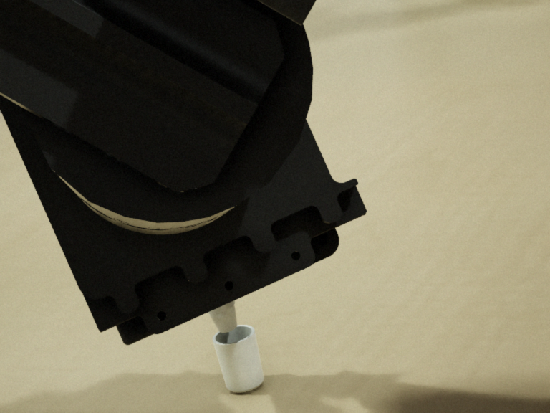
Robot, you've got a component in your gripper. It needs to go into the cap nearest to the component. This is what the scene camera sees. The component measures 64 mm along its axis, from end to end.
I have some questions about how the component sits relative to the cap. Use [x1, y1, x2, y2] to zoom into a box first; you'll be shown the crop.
[190, 290, 290, 390]
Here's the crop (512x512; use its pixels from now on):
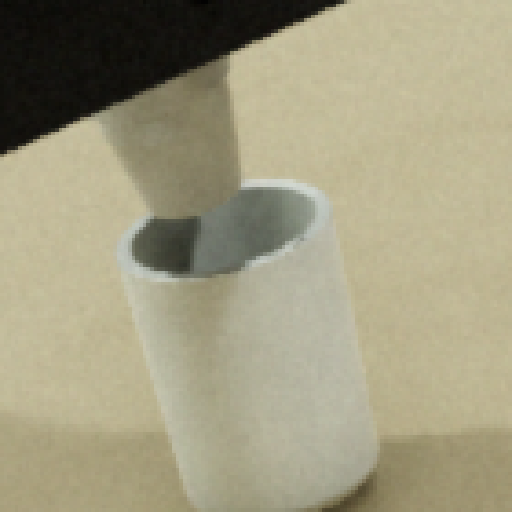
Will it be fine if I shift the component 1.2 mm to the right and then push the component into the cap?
No. Tilt the component's top 5° to the right and 3° away from the viewer, pivoting on its bottom. Then make that move, and slide it straight in.
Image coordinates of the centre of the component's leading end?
(197, 199)
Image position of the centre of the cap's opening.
(223, 229)
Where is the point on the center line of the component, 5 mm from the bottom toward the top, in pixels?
(175, 135)
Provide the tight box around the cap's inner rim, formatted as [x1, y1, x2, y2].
[130, 187, 315, 272]
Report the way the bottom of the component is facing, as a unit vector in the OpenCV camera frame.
[0.28, 0.89, 0.37]
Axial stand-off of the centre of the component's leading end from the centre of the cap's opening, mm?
3.0 mm
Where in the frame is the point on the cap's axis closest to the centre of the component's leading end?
(213, 189)
